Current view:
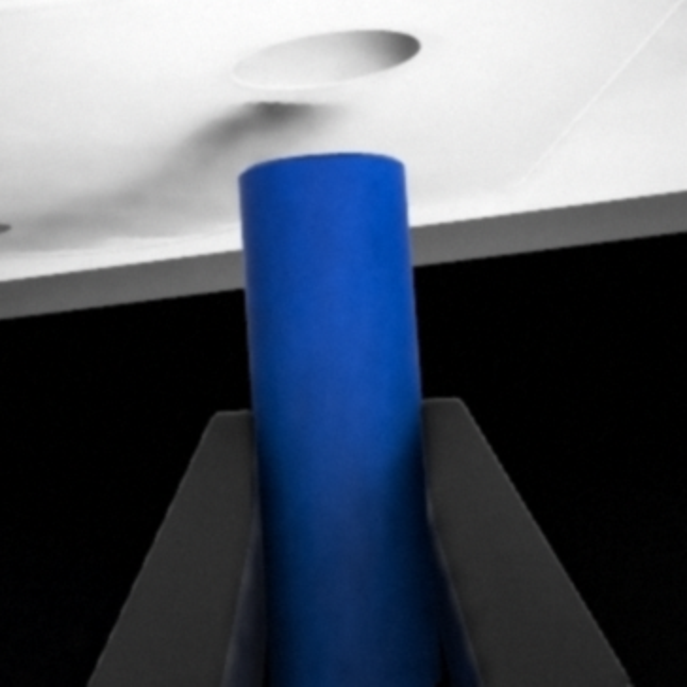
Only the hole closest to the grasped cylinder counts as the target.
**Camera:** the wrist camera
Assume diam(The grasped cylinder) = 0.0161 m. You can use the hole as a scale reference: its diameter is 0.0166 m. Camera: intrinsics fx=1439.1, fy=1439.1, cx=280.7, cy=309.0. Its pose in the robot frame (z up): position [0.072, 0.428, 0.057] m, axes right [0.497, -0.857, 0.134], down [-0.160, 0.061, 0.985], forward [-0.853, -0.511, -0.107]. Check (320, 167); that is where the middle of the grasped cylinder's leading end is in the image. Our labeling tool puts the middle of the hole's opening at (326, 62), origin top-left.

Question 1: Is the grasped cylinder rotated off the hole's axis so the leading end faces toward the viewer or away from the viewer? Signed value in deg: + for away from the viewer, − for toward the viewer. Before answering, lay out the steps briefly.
If it were straight, the grasped cylinder would be seen about 79° from end-on
It's seen about 80° from end-on
Its rear end leans 80 - 79 = 1° away from the viewer, so its leading end points toward the viewer
So: -1
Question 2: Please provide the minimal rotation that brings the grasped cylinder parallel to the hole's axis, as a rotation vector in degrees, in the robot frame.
[2, 4, 0]
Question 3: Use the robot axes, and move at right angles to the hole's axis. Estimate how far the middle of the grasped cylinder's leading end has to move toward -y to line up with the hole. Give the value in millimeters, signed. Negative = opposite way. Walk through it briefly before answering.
Move to the right ≈ 1.8 mm, along [0.55, -0.83, 0.00]
Move away from the viewer ≈ -11.3 mm, along [-0.83, -0.55, 0.00]
y: 1.8 × -0.83 + -11.3 × -0.55 = 4.7 mm
So: -4.7
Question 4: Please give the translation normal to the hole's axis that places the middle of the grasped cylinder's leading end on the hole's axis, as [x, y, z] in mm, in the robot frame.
[10.4, 4.7, 0.0]
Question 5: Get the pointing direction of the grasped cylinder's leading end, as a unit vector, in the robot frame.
[0.07, -0.04, -1.00]
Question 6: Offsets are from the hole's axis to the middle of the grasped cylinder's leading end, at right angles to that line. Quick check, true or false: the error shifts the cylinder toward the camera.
False
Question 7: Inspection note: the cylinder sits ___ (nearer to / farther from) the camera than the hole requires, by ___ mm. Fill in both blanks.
Farther from, 11.3 mm
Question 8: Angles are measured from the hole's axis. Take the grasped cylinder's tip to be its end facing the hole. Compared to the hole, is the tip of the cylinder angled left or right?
Right.
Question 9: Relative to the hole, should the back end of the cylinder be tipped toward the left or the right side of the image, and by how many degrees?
Toward the right side, 4 degrees
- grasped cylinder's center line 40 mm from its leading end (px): (349, 584)
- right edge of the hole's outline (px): (419, 48)
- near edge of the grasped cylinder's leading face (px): (318, 153)
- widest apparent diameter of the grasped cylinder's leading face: 167 px
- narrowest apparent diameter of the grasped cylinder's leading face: 28 px
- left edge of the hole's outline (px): (232, 76)
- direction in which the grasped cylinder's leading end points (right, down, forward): [-0.06, -1.00, 0.07]
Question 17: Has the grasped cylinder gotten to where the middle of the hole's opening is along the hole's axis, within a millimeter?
no
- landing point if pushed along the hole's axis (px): (310, 96)
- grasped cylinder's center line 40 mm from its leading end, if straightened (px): (379, 583)
